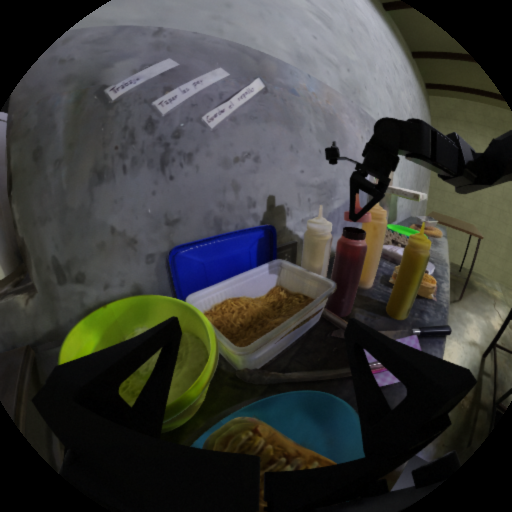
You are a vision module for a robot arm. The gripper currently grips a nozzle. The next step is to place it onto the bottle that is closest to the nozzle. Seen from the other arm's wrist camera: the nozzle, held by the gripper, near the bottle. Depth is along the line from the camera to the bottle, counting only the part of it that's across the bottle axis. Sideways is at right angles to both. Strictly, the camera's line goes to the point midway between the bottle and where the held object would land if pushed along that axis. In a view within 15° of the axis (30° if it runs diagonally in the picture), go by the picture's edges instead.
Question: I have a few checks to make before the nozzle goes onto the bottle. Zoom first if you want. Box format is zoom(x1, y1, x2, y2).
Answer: zoom(310, 170, 410, 270)
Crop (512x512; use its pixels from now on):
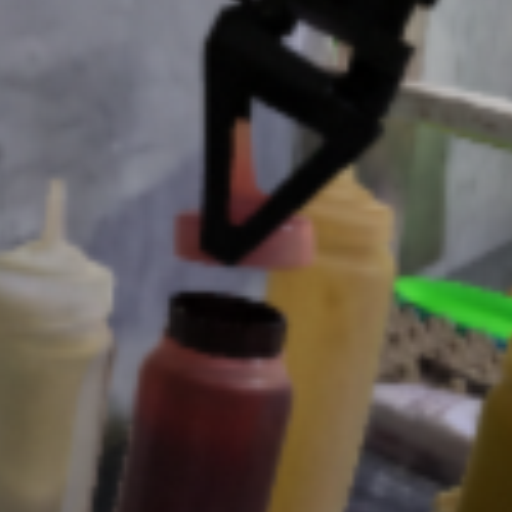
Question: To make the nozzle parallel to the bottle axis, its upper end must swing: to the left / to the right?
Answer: Right
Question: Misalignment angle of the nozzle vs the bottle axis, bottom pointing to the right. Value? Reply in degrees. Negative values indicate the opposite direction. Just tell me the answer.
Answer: 6
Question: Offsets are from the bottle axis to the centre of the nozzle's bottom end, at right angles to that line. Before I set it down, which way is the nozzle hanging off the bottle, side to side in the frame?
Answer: Right
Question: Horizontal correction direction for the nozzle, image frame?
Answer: left
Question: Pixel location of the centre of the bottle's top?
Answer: (227, 307)
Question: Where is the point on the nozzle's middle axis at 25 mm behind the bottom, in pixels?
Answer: (244, 195)
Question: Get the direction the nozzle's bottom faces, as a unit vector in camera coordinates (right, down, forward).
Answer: [0.08, 0.95, 0.31]
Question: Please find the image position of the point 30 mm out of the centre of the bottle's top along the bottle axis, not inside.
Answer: (237, 234)
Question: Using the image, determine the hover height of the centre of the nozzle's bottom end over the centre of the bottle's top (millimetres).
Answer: 21.4
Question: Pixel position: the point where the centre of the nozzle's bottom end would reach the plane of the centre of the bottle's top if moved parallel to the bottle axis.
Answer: (236, 311)
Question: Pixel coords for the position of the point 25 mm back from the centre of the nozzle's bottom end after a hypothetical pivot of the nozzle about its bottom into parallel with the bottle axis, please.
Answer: (251, 196)
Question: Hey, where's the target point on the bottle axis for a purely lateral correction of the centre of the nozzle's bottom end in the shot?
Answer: (234, 255)
